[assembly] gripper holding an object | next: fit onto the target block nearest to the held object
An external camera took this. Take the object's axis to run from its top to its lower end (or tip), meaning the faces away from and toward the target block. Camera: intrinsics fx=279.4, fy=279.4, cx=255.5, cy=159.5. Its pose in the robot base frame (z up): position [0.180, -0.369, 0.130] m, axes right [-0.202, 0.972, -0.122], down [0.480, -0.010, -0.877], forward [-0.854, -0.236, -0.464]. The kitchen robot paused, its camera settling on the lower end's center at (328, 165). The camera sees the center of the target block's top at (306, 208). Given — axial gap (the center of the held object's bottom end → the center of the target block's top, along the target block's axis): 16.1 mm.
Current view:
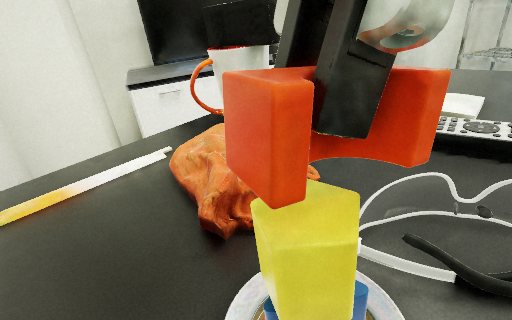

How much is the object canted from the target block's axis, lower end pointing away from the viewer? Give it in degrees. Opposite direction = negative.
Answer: -6

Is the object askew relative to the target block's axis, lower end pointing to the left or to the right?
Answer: left

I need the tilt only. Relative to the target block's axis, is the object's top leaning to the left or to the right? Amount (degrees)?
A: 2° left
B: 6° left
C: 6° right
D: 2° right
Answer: C

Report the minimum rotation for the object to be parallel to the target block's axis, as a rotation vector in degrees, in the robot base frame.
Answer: [6, 6, 0]

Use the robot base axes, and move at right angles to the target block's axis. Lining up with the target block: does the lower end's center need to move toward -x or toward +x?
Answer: +x

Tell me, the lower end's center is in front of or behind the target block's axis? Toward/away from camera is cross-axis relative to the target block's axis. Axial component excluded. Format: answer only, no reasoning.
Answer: behind

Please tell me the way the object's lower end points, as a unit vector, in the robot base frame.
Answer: [0.10, -0.10, -0.99]

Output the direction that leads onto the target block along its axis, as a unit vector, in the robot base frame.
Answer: [0.00, 0.00, -1.00]

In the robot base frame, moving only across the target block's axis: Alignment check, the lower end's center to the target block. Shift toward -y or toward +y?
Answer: -y

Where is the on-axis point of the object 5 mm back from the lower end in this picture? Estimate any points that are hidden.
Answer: (330, 150)

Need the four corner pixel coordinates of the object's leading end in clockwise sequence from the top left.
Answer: (225, 167), (360, 137), (429, 163), (272, 213)

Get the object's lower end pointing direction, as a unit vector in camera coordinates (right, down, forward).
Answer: [0.00, 0.92, 0.40]

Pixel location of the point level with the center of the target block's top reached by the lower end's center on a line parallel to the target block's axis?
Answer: (328, 205)

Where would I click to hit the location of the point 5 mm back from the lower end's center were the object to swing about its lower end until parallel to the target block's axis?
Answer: (328, 151)
